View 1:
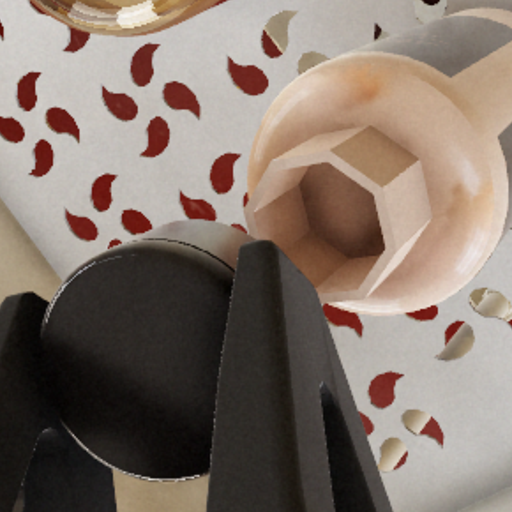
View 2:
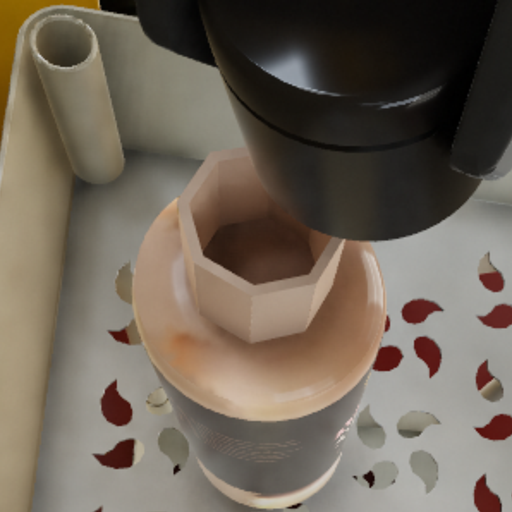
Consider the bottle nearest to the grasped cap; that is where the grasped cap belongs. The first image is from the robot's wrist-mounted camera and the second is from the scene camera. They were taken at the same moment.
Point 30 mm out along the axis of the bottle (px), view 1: [215, 313]
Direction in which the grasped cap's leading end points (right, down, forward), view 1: [0.32, -0.24, 0.92]
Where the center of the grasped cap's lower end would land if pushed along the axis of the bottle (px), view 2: [345, 224]

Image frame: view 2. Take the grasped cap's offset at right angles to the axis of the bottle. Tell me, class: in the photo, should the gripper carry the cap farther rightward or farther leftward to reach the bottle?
It should carry it farther leftward.

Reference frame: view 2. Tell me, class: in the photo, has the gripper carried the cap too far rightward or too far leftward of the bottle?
It has carried it too far rightward.
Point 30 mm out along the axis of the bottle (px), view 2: [276, 30]
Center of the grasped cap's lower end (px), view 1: [201, 325]
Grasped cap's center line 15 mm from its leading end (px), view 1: [155, 362]
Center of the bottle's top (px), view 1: [317, 230]
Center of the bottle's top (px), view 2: [263, 216]

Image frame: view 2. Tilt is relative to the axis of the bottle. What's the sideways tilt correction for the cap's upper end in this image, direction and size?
Right, 11°

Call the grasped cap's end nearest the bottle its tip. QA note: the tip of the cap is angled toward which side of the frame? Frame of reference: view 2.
Right
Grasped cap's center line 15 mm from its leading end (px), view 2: [369, 9]
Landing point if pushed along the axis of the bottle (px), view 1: [264, 274]
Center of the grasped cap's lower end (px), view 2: [370, 127]

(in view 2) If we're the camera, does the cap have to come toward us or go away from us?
toward us

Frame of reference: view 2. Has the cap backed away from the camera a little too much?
Yes

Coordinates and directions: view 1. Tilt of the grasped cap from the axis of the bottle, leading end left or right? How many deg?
Left, 8 degrees

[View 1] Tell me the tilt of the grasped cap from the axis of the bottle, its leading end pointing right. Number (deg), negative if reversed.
-8
